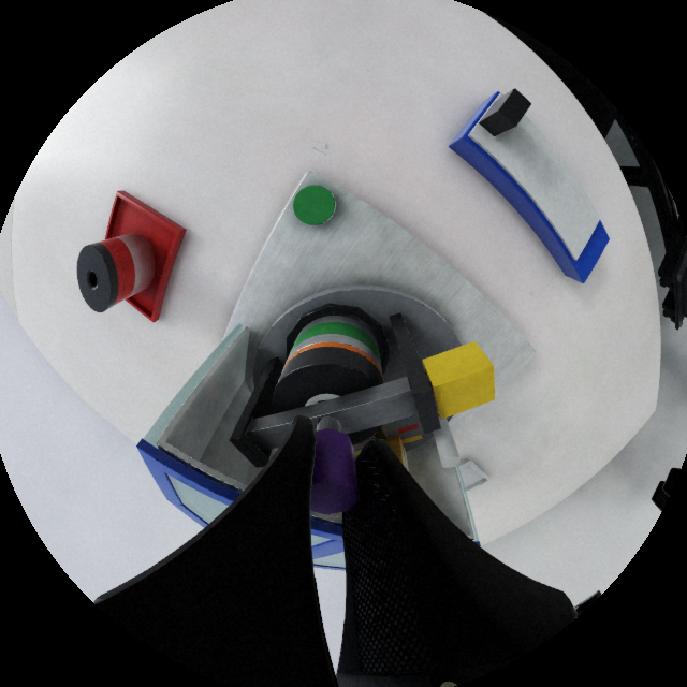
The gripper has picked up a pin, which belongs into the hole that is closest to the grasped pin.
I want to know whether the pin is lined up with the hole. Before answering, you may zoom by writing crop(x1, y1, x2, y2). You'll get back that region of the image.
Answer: crop(250, 350, 390, 490)
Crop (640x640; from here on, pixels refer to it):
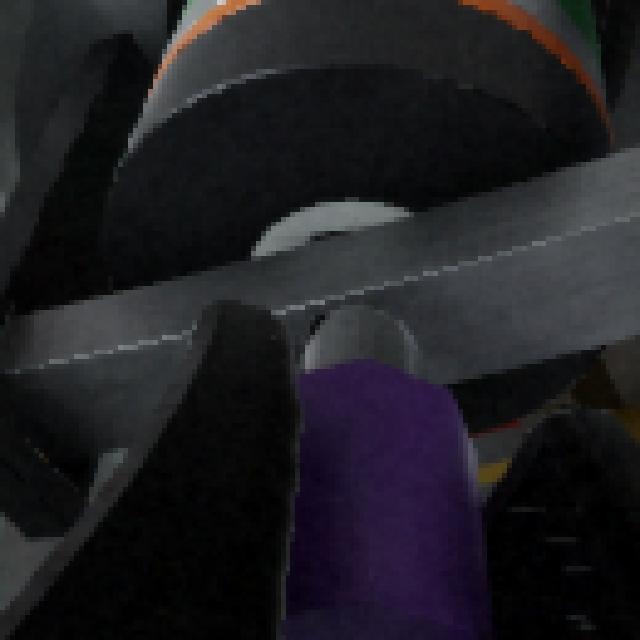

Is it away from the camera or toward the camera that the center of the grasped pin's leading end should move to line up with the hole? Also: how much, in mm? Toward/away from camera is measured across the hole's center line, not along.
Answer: Away, 7.2 mm

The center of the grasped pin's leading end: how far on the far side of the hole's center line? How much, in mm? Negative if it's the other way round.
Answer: -7.2

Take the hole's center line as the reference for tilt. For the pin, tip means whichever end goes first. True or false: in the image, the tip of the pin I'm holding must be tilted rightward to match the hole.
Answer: True

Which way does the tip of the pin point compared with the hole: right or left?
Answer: Left

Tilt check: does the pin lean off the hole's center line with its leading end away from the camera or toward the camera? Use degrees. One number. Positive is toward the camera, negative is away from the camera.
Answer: -10

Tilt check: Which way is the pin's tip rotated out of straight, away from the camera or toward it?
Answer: The tip is rotated 10° away from the camera.

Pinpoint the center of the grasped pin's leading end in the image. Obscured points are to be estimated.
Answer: (358, 330)

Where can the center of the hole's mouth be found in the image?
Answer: (356, 353)

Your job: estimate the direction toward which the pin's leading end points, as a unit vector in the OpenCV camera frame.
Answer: [-0.04, -0.33, 0.94]

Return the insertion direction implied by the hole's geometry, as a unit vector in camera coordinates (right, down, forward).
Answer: [0.05, -0.48, 0.88]

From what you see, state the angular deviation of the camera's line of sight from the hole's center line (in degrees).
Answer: 48 degrees

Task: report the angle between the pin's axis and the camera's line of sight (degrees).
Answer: 38 degrees

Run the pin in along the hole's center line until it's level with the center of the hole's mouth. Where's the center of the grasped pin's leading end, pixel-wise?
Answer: (362, 298)

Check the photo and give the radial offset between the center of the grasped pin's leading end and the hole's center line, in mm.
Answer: 7.2 mm
